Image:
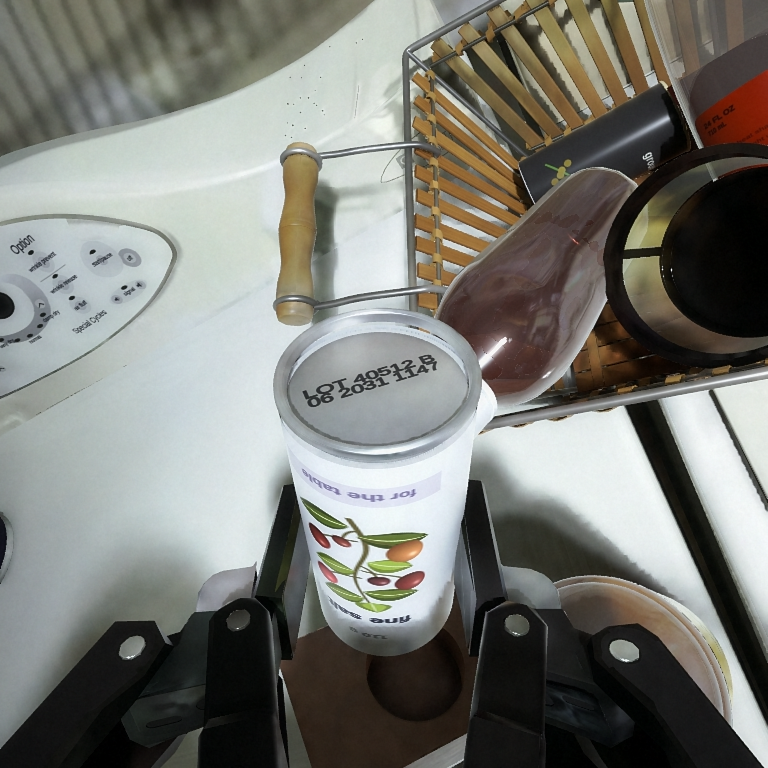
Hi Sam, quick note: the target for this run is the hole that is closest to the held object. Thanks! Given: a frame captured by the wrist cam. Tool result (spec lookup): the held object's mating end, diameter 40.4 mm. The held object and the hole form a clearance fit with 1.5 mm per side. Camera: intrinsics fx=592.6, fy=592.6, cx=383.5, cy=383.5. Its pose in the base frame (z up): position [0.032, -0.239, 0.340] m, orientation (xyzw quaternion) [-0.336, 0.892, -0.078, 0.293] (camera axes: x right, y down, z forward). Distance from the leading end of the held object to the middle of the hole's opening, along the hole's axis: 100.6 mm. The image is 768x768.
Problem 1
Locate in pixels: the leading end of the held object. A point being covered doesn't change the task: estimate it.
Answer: [386, 587]

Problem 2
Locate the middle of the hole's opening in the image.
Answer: [415, 666]

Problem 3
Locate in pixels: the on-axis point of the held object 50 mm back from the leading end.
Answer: [382, 490]

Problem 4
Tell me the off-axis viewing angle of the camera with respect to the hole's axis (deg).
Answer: 20°

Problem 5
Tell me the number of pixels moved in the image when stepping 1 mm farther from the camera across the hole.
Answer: 2.4

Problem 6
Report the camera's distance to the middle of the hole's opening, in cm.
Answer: 28.8 cm

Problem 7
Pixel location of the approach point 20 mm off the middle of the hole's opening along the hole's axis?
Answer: [416, 648]

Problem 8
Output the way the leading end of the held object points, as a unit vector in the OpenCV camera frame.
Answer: [0.02, 0.71, 0.70]

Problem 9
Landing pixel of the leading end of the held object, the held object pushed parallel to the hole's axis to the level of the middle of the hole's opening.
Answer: [387, 701]

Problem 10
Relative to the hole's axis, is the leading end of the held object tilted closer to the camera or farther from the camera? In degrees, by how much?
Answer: 0°

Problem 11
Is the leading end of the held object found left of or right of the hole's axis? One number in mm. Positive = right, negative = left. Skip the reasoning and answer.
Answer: -11.2

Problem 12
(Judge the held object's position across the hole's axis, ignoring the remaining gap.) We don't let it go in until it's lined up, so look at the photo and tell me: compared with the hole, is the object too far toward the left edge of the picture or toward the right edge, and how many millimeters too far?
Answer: Toward the left edge, 11.2 mm

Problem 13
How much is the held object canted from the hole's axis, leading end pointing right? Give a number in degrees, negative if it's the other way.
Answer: 1

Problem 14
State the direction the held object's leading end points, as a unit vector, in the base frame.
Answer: [0.00, 0.57, -0.82]

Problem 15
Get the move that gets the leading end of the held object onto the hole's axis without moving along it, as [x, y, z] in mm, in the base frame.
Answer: [3.8, -14.6, -10.4]

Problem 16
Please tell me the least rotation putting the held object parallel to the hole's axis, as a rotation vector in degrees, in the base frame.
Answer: [1, 0, 0]

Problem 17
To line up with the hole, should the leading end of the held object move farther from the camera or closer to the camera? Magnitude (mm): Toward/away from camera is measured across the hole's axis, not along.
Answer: farther, 14.5 mm

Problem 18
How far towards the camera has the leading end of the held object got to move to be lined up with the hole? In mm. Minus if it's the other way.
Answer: -14.5

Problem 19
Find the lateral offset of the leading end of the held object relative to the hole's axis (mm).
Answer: 18.3 mm
